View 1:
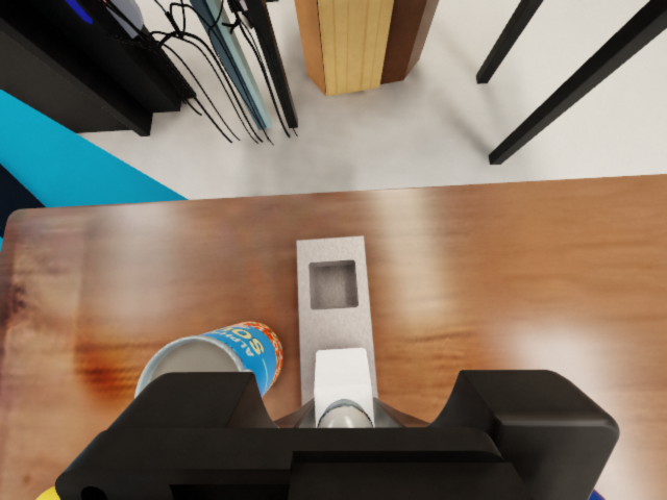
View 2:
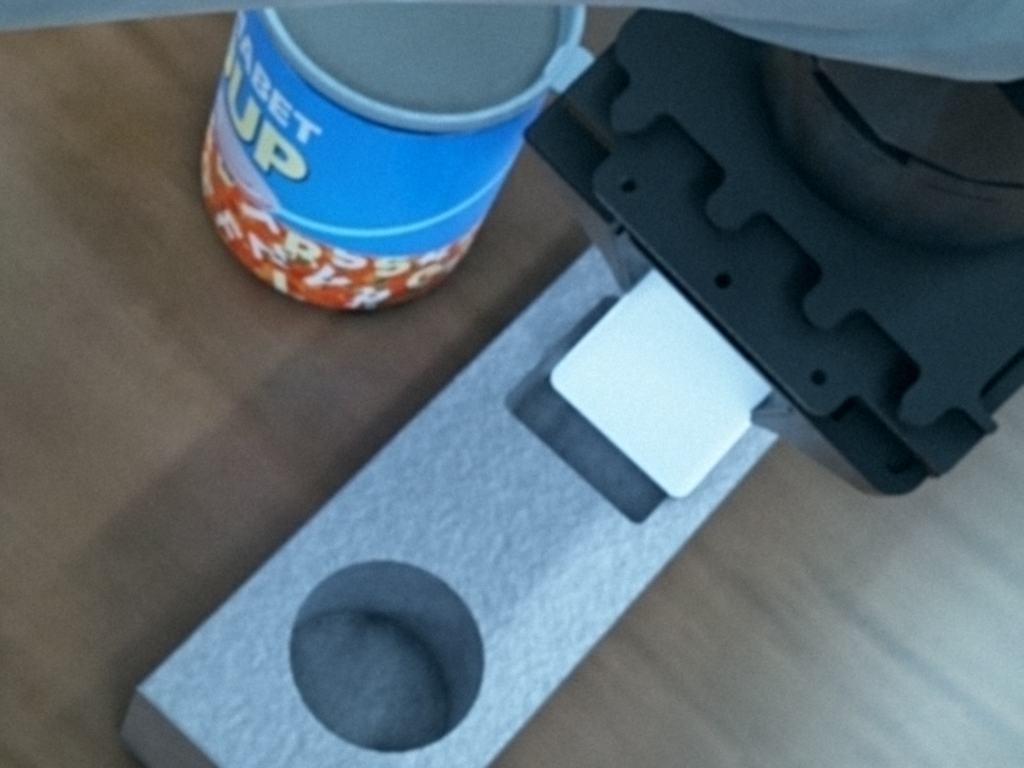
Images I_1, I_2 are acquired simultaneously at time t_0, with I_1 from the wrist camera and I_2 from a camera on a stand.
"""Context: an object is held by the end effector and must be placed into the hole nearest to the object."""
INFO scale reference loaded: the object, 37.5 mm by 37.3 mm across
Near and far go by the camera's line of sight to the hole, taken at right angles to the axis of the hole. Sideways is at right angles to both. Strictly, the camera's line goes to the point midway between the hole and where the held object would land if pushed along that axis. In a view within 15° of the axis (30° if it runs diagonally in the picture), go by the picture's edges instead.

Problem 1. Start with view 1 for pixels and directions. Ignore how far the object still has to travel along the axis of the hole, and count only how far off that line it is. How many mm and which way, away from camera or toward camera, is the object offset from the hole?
9.4 mm toward the camera.
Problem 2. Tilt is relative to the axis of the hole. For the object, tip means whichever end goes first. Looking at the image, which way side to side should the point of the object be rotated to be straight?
Right
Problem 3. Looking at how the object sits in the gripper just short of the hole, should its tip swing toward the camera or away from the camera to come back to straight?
Its tip should swing 4° away from the camera.
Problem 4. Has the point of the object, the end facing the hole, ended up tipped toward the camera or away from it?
Toward the camera
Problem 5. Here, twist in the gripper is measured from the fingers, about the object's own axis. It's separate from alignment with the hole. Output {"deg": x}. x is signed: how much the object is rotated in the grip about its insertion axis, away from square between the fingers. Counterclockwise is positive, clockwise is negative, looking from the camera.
{"deg": 3}
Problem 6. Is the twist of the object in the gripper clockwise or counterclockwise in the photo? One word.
counterclockwise
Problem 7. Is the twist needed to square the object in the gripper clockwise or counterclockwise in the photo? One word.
clockwise
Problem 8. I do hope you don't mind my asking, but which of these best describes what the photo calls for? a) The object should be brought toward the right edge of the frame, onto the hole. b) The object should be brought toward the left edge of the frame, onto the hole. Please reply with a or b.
b
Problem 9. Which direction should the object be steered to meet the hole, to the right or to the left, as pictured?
It should be steered to the left.
